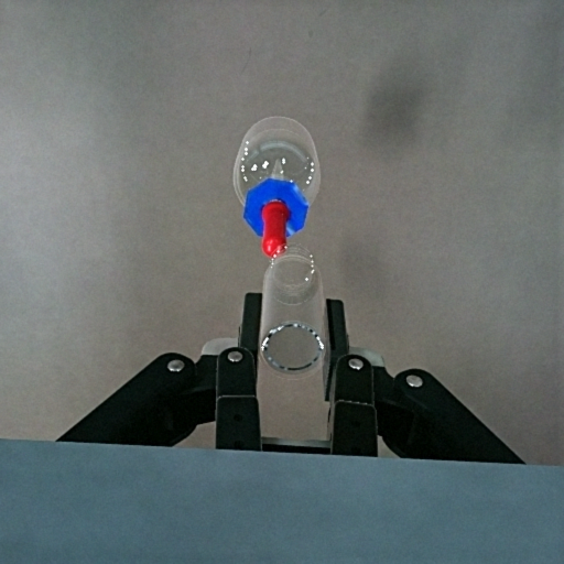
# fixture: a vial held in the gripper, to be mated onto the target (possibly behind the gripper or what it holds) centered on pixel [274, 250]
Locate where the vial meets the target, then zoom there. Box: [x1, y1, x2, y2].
[230, 190, 350, 310]
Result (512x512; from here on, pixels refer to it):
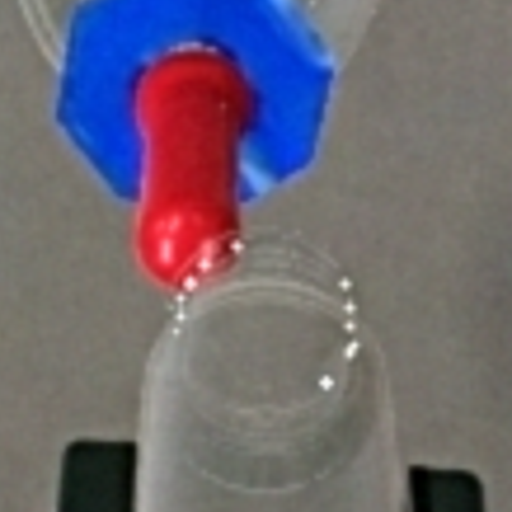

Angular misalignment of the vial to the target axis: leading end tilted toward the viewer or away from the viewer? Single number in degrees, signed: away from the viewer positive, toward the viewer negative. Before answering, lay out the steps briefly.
If it were straight, the vial would be seen about 31° from end-on
It's seen about 27° from end-on
Its rear end leans 31 - 27 = 4° toward the viewer, so its leading end points away from the viewer
So: +4

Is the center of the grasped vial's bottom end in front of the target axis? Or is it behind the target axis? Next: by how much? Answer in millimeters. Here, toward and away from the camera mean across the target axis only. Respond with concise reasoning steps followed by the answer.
Leading end at (265, 315), target at (188, 260)
Gap along the axis ≈ 6.3 mm
Pushed straight on, it lands at (264, 287)
Its miss has a component of 26.3 px away from the viewer
Scale that way ≈ 7.32 px/mm
Offset = 26.3 / 7.32 = 3.6 mm
So: behind, 3.6 mm
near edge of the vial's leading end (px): (267, 223)
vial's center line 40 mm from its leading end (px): (266, 494)
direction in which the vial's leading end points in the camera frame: [0.02, -0.48, 0.88]
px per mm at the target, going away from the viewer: 7.4
